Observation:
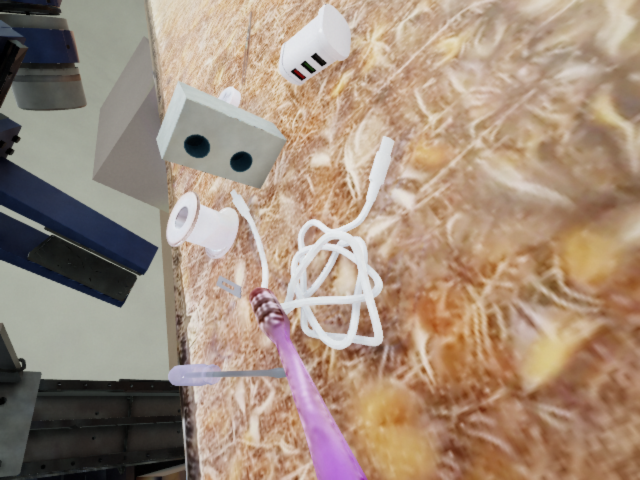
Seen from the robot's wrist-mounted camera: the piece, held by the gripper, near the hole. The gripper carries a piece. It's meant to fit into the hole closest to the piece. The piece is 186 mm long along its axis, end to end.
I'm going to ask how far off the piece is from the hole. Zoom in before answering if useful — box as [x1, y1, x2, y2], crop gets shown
[50, 80, 440, 470]
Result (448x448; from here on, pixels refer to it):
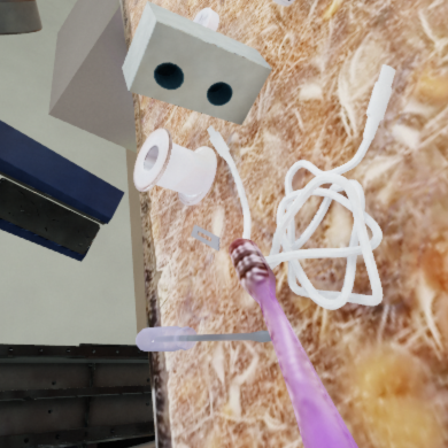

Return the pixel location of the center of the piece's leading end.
[241, 244]

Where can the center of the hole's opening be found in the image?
[169, 76]

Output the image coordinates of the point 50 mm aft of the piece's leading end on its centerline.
[277, 325]

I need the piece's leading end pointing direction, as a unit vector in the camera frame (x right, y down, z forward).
[-0.38, -0.43, 0.82]

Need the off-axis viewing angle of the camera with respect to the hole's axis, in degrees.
27.5 degrees

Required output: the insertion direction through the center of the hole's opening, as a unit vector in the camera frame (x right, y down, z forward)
[-0.42, -0.62, 0.66]

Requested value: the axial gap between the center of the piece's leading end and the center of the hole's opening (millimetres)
155.3 mm

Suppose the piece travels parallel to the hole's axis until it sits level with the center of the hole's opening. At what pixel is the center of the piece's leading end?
[170, 81]

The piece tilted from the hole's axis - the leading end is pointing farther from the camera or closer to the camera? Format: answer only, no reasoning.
Farther

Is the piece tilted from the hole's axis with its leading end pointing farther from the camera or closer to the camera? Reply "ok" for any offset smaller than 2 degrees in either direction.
Farther

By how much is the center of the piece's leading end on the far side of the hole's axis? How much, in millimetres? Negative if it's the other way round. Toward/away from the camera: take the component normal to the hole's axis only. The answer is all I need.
+3.8

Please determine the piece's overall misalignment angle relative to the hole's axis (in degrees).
14.0 degrees
